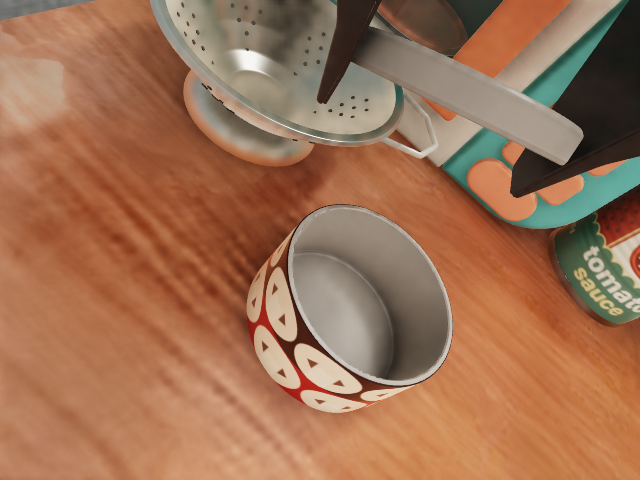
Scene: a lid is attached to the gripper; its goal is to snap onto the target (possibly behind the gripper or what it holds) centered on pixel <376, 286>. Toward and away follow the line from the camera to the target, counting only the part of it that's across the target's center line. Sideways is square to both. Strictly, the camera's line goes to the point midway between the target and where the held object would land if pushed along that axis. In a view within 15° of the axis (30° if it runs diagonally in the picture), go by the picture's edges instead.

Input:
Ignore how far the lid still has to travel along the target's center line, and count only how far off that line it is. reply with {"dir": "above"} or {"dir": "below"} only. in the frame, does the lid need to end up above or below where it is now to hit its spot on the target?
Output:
{"dir": "below"}
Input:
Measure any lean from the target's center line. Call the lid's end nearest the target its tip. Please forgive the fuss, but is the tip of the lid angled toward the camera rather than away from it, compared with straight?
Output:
Yes
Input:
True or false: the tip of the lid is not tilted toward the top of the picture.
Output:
True
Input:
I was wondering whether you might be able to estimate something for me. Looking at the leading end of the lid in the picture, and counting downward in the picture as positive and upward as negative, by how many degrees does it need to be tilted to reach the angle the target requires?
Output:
-19°
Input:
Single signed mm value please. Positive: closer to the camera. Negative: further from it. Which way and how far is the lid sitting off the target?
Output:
-23
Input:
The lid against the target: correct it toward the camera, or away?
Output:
toward the camera
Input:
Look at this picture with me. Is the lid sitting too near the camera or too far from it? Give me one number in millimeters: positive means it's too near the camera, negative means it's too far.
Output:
-23 mm
